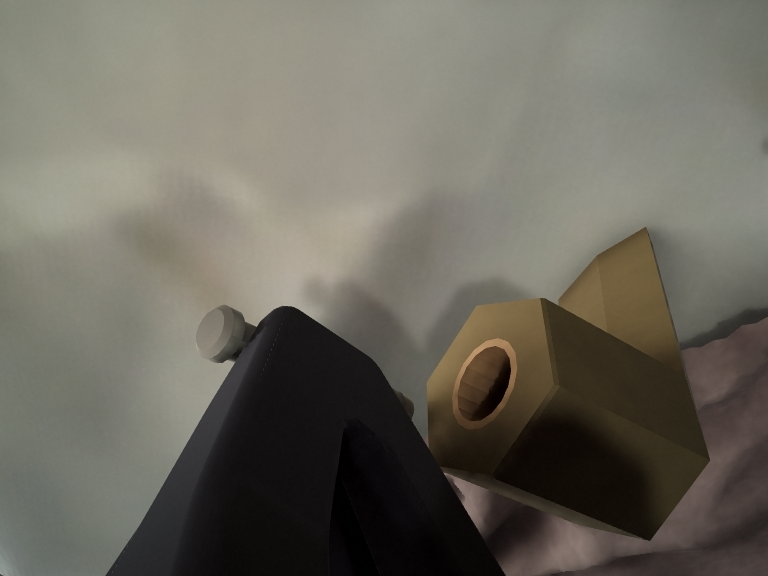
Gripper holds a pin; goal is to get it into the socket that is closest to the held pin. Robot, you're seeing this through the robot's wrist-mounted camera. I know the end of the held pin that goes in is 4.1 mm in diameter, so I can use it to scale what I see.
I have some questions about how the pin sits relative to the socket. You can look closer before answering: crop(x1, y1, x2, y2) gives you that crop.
crop(290, 330, 520, 560)
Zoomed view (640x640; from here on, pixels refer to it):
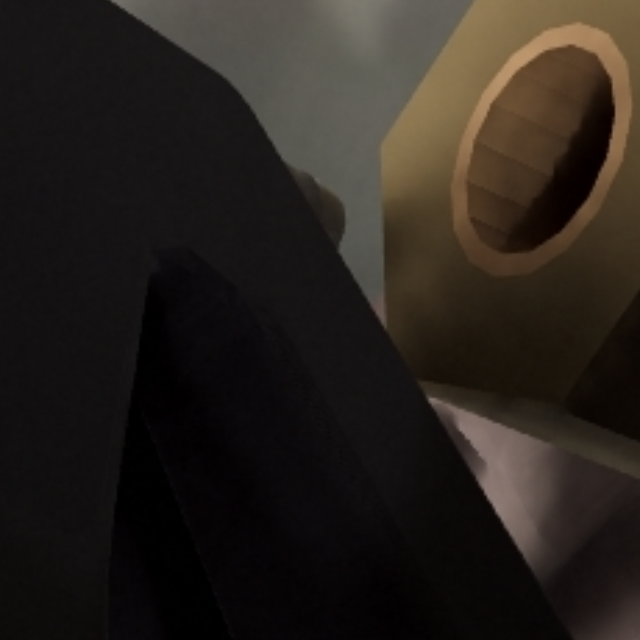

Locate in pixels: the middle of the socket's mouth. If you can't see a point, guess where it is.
(537, 148)

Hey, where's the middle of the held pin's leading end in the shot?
(313, 227)

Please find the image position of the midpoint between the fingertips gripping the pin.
(61, 91)

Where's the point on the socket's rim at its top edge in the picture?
(581, 45)

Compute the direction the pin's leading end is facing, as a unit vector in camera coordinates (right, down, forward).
[0.64, 0.37, 0.67]

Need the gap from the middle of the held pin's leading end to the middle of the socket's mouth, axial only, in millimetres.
2.9 mm

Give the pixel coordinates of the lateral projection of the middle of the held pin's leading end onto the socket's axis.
(482, 122)

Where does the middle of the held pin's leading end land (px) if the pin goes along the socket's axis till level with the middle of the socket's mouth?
(366, 250)

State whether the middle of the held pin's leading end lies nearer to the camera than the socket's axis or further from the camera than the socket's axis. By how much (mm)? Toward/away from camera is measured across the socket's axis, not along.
Further, 8.9 mm

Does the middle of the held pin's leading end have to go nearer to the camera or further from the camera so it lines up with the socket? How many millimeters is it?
Nearer, 8.9 mm

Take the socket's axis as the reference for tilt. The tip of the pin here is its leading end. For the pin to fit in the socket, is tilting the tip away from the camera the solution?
No

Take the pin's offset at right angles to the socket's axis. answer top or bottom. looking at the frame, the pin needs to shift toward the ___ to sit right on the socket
top

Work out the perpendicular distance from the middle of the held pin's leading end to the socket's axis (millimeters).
11.2 mm

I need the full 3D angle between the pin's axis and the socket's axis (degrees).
17°
